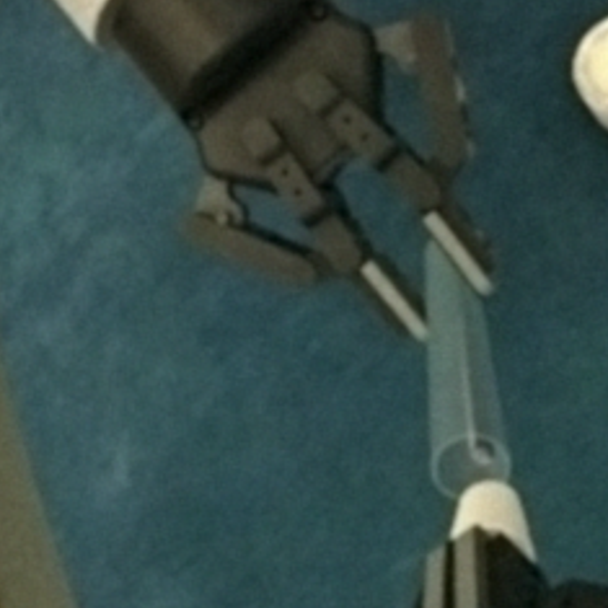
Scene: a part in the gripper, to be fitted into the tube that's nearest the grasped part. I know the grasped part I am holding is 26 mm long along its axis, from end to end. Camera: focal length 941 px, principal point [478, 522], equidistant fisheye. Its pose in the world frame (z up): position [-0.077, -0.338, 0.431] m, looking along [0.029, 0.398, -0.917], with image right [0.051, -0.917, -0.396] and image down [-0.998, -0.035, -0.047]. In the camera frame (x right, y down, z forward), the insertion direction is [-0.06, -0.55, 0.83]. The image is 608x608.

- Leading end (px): [490, 505]
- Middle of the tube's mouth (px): [471, 468]
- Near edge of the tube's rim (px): [467, 438]
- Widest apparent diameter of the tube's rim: 70 px
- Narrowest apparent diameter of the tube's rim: 60 px
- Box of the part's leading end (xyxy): [460, 480, 520, 530]
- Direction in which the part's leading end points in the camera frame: [0.01, -0.54, 0.84]
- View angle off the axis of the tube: 30°
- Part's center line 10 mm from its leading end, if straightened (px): [493, 527]
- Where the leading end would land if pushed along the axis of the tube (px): [487, 480]
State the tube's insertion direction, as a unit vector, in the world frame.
[0.57, 0.41, -0.72]
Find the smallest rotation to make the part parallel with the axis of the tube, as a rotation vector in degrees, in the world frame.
[3, -1, 2]
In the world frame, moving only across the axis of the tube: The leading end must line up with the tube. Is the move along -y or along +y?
+y
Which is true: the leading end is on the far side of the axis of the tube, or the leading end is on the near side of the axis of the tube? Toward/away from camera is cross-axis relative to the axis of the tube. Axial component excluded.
Far side
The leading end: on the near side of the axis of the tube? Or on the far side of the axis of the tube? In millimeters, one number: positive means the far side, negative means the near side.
4.2
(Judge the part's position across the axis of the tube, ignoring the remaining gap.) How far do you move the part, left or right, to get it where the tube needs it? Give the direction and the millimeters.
3.8 mm left
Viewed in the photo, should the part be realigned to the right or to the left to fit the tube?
Left
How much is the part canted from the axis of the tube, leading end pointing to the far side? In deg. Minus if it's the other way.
1
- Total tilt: 4°
